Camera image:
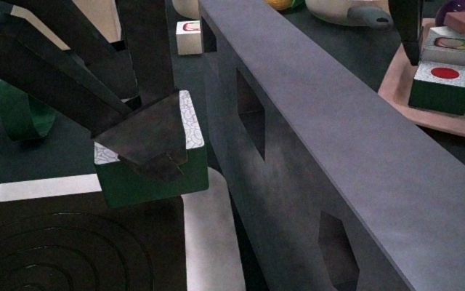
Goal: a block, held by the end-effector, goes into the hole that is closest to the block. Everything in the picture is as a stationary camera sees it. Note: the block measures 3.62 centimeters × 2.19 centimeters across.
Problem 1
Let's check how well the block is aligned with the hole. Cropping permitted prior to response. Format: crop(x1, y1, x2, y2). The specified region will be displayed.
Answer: crop(60, 0, 290, 230)
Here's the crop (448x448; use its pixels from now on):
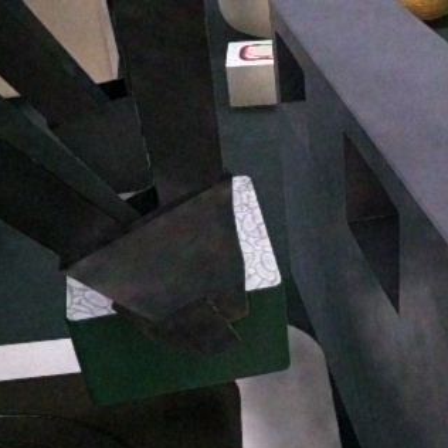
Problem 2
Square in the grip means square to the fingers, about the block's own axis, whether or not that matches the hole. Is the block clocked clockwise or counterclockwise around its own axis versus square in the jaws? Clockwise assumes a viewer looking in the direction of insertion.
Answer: clockwise
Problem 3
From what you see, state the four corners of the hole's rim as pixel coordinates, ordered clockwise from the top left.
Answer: (343, 127), (399, 210), (399, 319), (346, 224)
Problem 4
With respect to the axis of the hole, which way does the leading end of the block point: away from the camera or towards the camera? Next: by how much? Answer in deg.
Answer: towards, 1°
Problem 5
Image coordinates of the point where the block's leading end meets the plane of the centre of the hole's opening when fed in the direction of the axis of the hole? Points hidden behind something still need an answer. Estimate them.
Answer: (372, 250)
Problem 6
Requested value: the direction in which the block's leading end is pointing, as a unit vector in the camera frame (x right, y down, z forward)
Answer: [0.97, -0.17, 0.17]
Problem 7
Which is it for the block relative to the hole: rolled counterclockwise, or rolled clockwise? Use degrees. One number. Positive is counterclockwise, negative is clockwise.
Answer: -7
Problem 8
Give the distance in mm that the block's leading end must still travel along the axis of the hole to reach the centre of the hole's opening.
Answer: 20.5 mm
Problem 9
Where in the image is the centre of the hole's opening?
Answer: (369, 218)
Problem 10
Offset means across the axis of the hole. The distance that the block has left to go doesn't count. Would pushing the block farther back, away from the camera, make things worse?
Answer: Yes
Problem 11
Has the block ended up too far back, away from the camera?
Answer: Yes
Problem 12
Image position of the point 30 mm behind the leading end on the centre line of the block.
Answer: (114, 294)
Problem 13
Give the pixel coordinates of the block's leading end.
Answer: (270, 267)
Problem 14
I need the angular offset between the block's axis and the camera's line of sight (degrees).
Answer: 85°
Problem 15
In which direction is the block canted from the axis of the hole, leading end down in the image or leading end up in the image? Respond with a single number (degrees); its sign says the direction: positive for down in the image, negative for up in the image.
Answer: 0
